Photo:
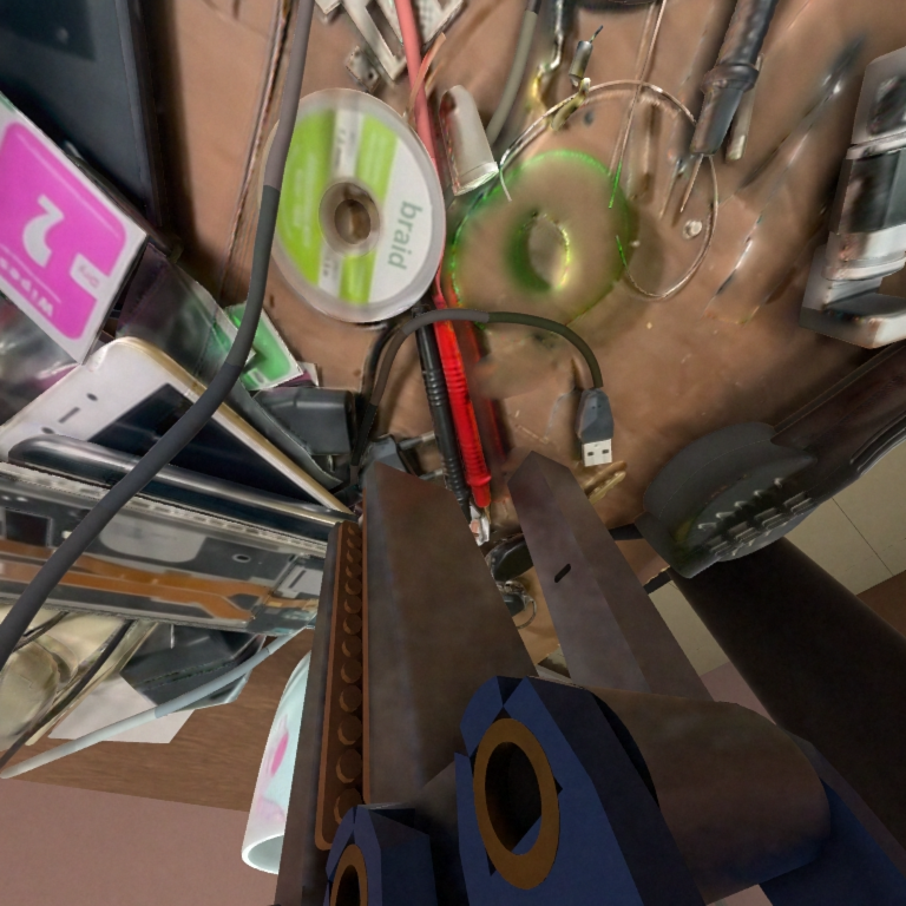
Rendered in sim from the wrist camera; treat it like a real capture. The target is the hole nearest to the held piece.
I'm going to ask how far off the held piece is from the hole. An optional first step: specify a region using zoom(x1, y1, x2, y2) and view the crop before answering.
zoom(410, 450, 600, 640)
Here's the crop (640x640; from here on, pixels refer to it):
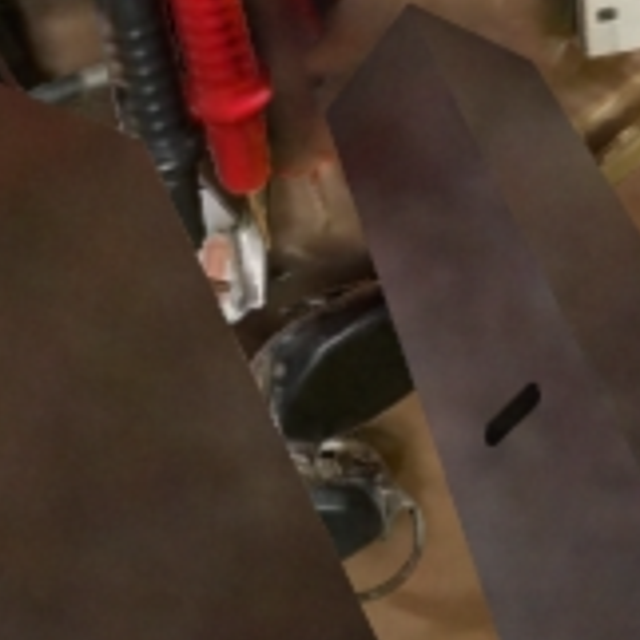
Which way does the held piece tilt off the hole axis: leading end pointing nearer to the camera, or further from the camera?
Further
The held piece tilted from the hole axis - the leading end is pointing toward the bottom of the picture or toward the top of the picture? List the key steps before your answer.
Leading end at (211,303)
10 mm back along its center line: (107,284)
If it were straight, that would be at (102,263)
The difference has a component of 18.0 px toward the bottom of the picture
At about 13.14 px/mm, that's 18.0 / 13.14 = 1.4 mm
Its tail end leans asin(1.4 / 10) = 8° that way, so its leading end points toward the top of the picture
So: Up
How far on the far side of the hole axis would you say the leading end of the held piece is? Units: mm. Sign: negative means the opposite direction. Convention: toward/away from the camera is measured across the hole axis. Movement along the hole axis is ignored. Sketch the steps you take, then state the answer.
Leading end at (211,303), hole at (511,414)
Gap along the axis ≈ 33.6 mm
Pushed straight in, it lands at (533,420)
Its miss has a component of 22.1 px nearer to the camera
Scale that way ≈ 7.71 px/mm
Offset = 22.1 / 7.71 = 2.9 mm
So: -2.9
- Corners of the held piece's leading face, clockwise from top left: (190,316), (230,278), (233,289), (192,327)
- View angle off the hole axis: 50 degrees
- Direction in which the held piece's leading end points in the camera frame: [0.83, 0.27, 0.49]
